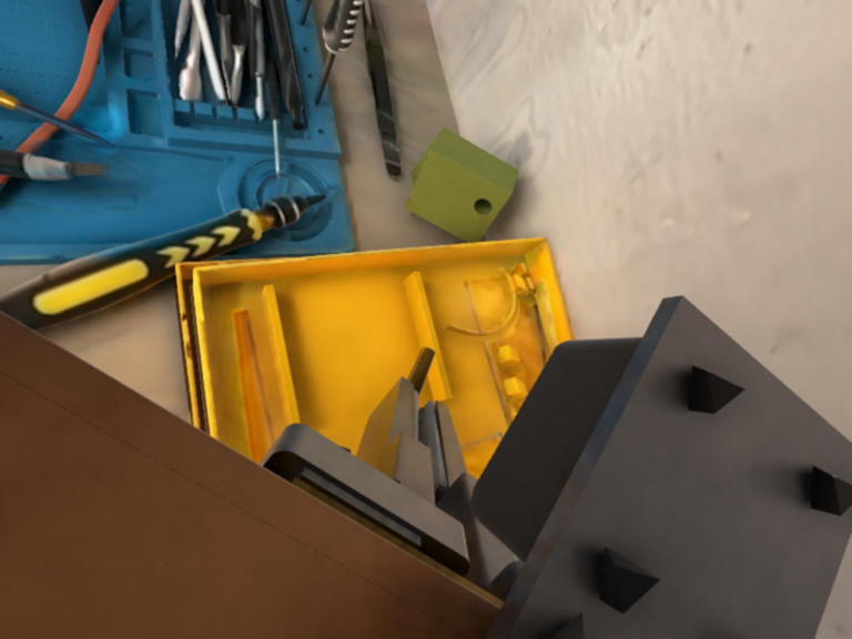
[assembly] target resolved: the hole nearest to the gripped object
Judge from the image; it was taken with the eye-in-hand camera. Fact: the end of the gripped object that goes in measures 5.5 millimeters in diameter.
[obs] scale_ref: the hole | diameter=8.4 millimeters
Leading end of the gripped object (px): [429, 349]
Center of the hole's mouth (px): [483, 206]
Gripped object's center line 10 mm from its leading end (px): [417, 377]
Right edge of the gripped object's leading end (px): [435, 352]
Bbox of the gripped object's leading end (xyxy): [422, 346, 435, 353]
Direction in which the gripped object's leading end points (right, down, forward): [0.37, -0.83, 0.42]
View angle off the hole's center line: 35°
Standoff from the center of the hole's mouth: 90.5 mm
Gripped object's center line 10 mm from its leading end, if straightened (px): [419, 374]
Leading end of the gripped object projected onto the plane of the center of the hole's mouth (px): [486, 196]

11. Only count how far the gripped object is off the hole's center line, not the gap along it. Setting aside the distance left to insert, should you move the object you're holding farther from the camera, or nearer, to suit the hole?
Farther

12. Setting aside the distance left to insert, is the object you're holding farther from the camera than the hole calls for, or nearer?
Nearer

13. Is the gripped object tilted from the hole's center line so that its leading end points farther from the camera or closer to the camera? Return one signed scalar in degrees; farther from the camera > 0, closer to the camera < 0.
-14

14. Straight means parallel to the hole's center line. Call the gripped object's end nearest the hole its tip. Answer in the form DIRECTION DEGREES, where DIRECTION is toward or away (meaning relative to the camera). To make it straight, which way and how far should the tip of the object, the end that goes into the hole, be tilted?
away 14

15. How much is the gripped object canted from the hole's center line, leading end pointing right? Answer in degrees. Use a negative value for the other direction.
2
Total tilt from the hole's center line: 14°
